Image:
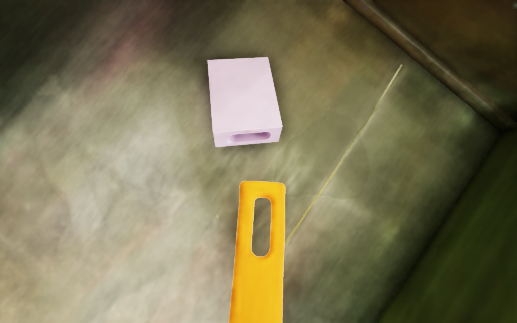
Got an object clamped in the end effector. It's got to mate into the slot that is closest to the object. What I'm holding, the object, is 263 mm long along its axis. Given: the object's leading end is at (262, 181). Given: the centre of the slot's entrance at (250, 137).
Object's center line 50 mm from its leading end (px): (257, 302)
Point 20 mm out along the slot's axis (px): (255, 171)
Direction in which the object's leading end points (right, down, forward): [0.05, -0.90, 0.43]
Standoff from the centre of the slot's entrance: 27 mm
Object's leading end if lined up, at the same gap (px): (257, 185)
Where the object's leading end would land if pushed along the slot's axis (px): (255, 132)
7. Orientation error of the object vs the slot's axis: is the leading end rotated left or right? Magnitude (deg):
Right, 10.7°
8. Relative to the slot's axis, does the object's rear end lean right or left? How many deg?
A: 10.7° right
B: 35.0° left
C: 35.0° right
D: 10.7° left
D
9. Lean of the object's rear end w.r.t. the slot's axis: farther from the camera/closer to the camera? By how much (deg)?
Closer, 1.0°
